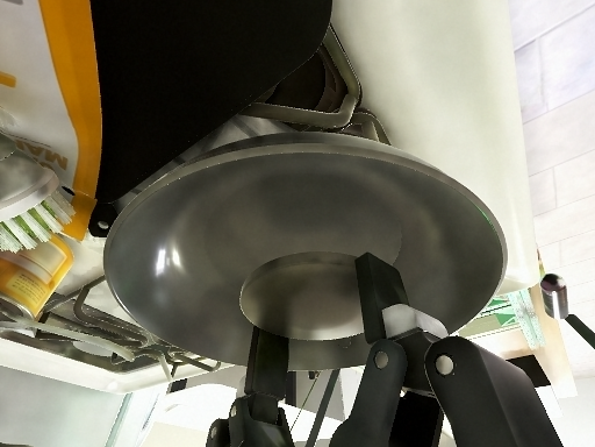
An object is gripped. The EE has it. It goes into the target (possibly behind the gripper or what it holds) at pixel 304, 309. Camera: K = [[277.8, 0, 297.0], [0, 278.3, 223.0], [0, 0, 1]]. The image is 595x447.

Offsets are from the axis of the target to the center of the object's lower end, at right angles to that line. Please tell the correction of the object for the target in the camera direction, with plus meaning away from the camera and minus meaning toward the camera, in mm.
+16.8 mm

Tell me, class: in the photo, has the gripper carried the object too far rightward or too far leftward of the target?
It has carried it too far rightward.

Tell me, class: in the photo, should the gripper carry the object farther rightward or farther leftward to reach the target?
It should carry it farther leftward.

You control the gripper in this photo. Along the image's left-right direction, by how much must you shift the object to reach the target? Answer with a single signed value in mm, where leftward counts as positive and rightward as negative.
+6.6 mm
